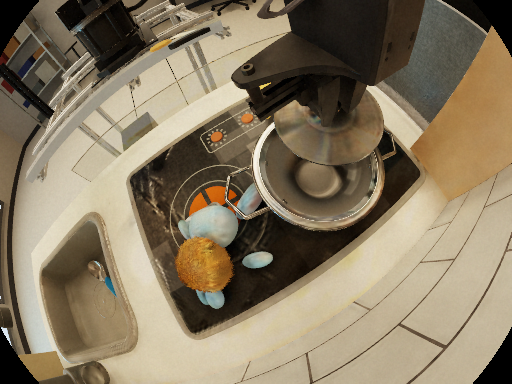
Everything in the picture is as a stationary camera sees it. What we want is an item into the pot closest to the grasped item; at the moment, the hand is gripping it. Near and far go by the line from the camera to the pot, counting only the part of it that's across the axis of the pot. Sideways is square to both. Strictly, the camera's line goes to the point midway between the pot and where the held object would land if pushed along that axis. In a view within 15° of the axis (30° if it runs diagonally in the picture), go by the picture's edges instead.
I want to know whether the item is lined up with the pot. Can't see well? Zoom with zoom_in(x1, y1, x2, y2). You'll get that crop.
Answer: zoom_in(170, 10, 410, 250)
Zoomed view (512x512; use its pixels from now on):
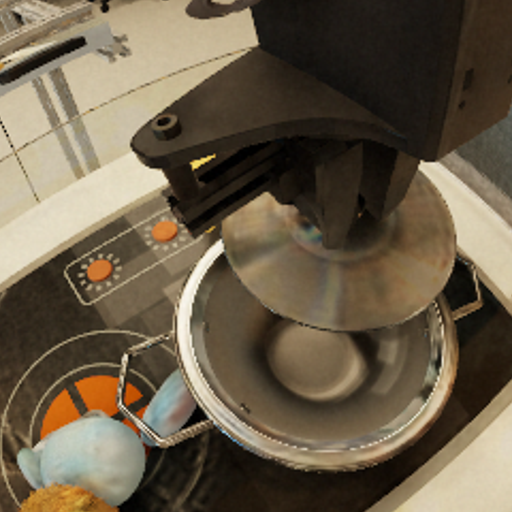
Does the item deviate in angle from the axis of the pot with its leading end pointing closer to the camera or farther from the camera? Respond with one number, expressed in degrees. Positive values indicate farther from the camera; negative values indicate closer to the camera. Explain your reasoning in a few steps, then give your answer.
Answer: Leading end at (339, 221)
10 mm back along its center line: (340, 203)
If it were straight, that would be at (344, 200)
The difference has a component of 3.0 px closer to the camera
At about 2.05 px/mm, that's 3.0 / 2.05 = 1.5 mm
Its back end leans asin(1.5 / 10) = 9° that way, so its leading end points farther from the camera
Final answer: +9
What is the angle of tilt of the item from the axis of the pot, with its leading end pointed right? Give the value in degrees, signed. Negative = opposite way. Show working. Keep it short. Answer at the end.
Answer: Leading end at (339, 221)
10 mm back along its center line: (340, 203)
If it were straight, that would be at (344, 200)
The difference has a component of 2.8 px left
At about 3.09 px/mm, that's 2.8 / 3.09 = 0.9 mm
Its back end leans asin(0.9 / 10) = 5° that way, so its leading end points right
Final answer: +5
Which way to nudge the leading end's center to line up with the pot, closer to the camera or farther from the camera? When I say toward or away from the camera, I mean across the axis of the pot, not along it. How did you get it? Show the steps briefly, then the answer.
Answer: Leading end at (339, 221), pot at (322, 319)
Gap along the axis ≈ 18.3 mm
Pushed straight in, it lands at (332, 253)
Its miss has a component of 66.3 px farther from the camera
Scale that way ≈ 2.24 px/mm
Offset = 66.3 / 2.24 = 29.6 mm
Final answer: Closer
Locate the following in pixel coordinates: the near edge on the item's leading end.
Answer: (313, 329)
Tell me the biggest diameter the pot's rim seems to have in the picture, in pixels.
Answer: 251 px
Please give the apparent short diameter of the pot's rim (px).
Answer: 219 px
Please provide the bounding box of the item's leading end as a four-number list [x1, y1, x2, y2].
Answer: [221, 139, 456, 333]
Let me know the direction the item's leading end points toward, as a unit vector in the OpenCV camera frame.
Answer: [0.28, 0.24, 0.93]
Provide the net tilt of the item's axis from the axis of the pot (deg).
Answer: 10 degrees
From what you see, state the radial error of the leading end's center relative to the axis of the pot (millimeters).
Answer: 29.6 mm
